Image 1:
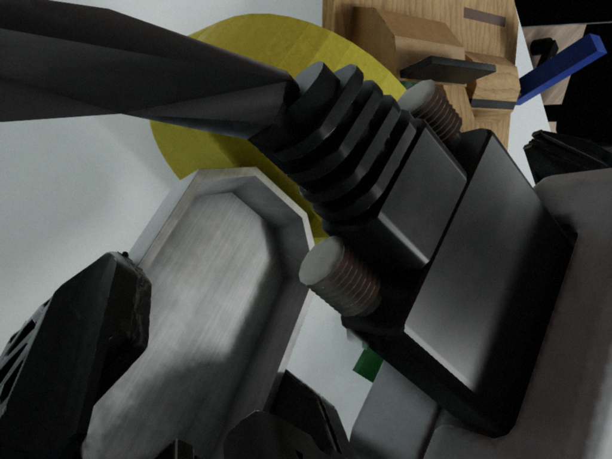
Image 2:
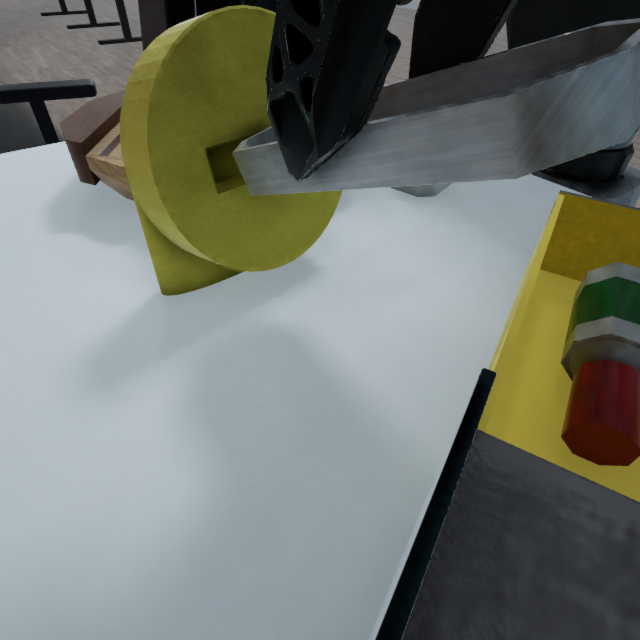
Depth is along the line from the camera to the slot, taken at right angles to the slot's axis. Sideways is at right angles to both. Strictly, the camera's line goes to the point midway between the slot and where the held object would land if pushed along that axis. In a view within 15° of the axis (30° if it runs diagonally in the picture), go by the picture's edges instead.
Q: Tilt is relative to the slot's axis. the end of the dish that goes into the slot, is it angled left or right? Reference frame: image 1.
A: left

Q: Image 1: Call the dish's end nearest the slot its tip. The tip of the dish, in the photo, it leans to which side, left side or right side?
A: left

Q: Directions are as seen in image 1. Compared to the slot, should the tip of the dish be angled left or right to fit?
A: Right.

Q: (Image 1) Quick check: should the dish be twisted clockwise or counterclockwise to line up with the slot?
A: clockwise

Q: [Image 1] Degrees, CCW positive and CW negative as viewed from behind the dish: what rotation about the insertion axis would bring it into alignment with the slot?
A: -8°

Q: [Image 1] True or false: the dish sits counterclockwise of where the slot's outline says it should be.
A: True.

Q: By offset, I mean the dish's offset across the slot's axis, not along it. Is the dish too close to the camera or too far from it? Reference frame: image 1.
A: Too close

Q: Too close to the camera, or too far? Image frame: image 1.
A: Too close.

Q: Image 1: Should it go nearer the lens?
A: No

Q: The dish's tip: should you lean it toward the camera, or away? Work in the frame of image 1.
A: toward

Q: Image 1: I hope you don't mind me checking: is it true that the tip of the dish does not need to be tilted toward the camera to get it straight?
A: No

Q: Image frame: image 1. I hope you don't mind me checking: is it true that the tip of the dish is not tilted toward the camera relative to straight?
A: Yes
